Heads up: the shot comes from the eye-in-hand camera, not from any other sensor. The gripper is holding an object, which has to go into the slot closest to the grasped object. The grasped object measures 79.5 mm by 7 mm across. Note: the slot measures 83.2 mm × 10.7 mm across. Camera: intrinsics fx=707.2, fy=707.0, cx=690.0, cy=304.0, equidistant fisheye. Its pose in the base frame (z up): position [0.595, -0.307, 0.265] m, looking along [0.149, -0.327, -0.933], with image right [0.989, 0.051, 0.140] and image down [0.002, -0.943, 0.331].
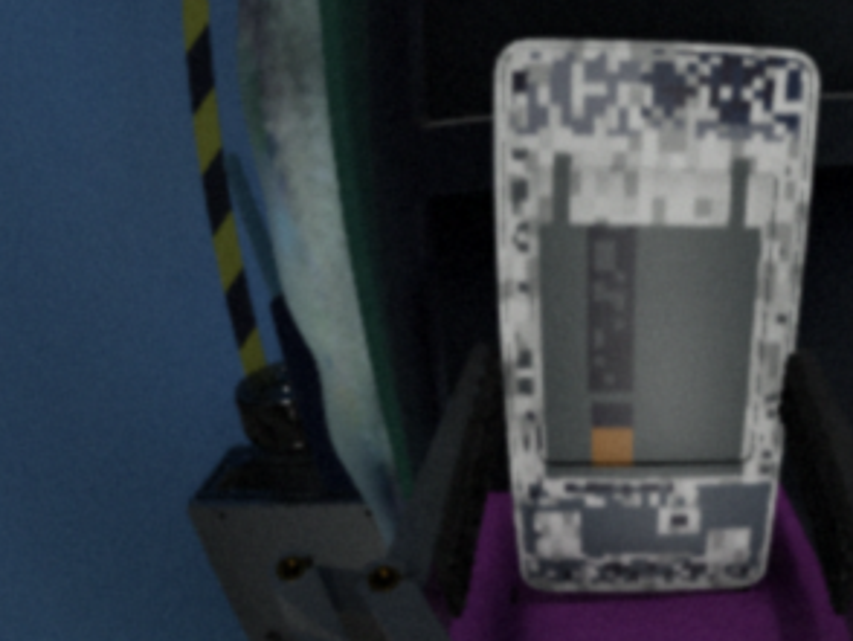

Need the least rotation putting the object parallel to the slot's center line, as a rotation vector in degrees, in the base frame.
[-1, 0, 1]

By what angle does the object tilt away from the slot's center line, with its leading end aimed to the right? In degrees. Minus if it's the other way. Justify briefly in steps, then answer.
Leading end at (643, 584)
50 mm back along its center line: (646, 459)
If it were straight, that would be at (644, 458)
The difference has a component of 2.0 px to the right
At about 3.42 px/mm, that's 2.0 / 3.42 = 0.6 mm
Its tail end leans asin(0.6 / 50) = 1° that way, so its leading end points to the left
=> -1

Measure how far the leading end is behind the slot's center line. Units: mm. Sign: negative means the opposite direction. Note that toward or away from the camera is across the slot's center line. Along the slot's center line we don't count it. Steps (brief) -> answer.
Leading end at (643, 584), slot at (636, 589)
Gap along the axis ≈ 2.0 mm
Pushed straight in, it lands at (643, 589)
Its miss has a component of 0.3 px away from the viewer
Scale that way ≈ 1.99 px/mm
Offset = 0.3 / 1.99 = 0.2 mm
=> +0.2

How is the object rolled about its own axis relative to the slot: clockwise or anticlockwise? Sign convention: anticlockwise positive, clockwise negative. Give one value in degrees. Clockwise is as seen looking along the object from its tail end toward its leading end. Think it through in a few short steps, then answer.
Across its leading end, its midline runs from (534, 584) to (751, 580)
Matched to the slot, that would run from (533, 588) to (750, 577)
So it's rolled about 3° clockwise
=> -3

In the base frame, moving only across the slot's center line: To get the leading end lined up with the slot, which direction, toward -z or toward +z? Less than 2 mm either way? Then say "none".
none

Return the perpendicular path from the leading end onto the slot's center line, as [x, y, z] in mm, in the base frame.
[-2.2, 0.0, 0.0]

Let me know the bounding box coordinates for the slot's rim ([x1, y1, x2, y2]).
[510, 569, 763, 604]

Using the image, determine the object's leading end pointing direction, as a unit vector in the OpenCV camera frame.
[-0.05, 0.94, 0.34]
